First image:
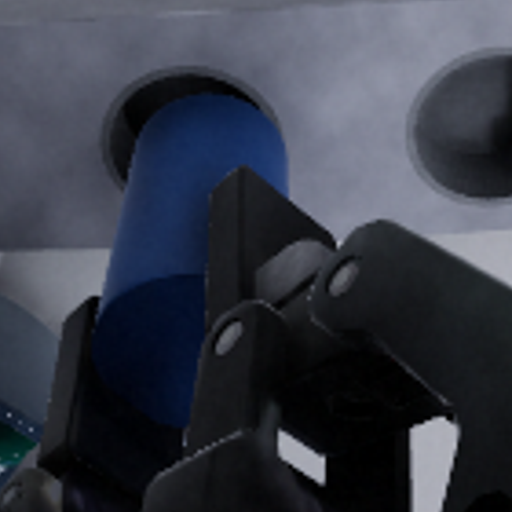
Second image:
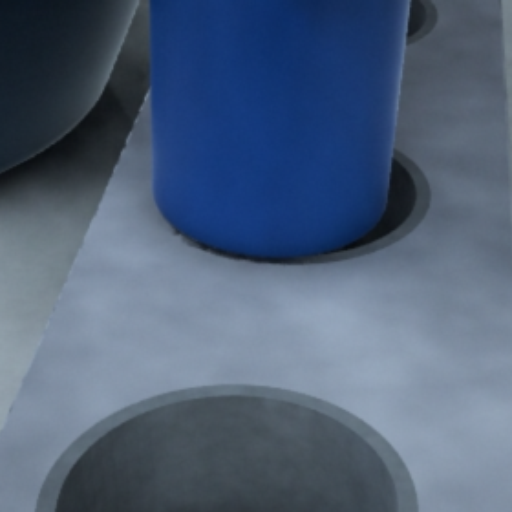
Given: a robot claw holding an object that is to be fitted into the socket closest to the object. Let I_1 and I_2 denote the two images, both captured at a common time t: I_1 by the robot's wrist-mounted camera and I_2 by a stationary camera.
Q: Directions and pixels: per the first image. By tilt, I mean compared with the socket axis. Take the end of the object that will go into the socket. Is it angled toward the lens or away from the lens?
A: Away from the lens
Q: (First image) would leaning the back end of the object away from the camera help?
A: yes
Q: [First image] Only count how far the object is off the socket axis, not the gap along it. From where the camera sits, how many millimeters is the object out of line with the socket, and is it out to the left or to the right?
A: 4 mm, to the right
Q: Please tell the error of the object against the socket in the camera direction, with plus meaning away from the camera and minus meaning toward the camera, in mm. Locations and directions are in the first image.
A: +2 mm
